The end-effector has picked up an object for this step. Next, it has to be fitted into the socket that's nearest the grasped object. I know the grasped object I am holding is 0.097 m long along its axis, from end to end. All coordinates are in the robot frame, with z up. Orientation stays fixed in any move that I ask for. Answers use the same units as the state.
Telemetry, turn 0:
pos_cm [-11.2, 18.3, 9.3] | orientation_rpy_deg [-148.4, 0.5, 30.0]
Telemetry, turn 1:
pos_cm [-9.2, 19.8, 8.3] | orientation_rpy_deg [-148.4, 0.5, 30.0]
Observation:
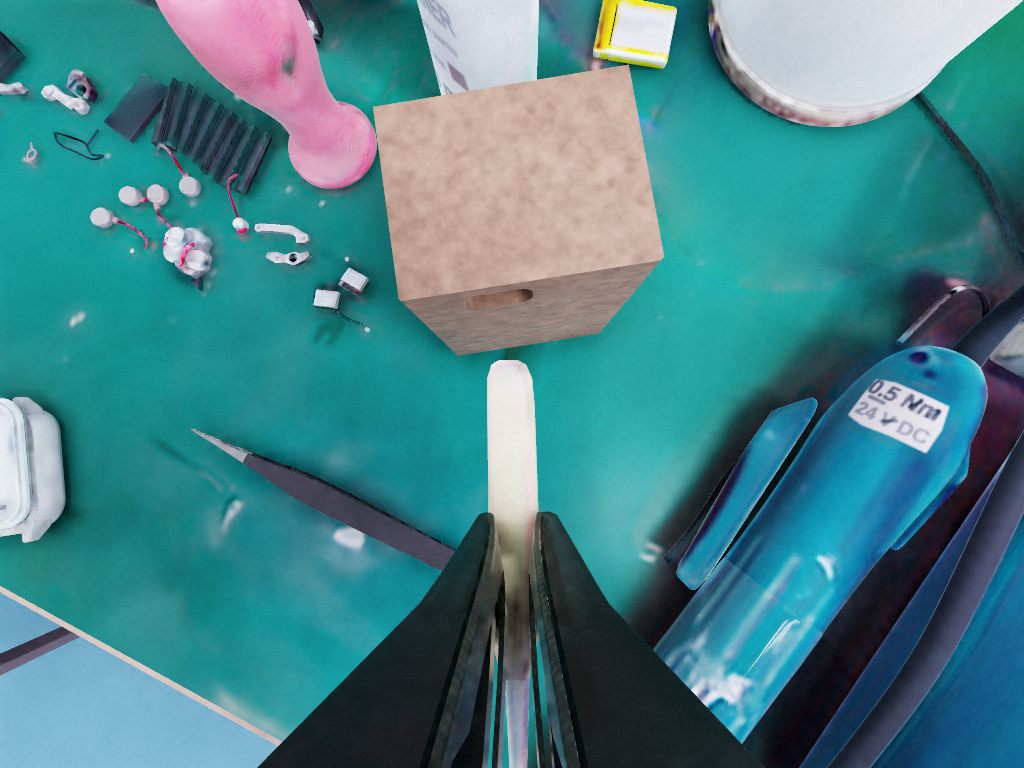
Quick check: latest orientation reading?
[-148.4, 0.5, 30.0]

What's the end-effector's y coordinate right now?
19.8

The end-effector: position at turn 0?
[-11.2, 18.3, 9.3]
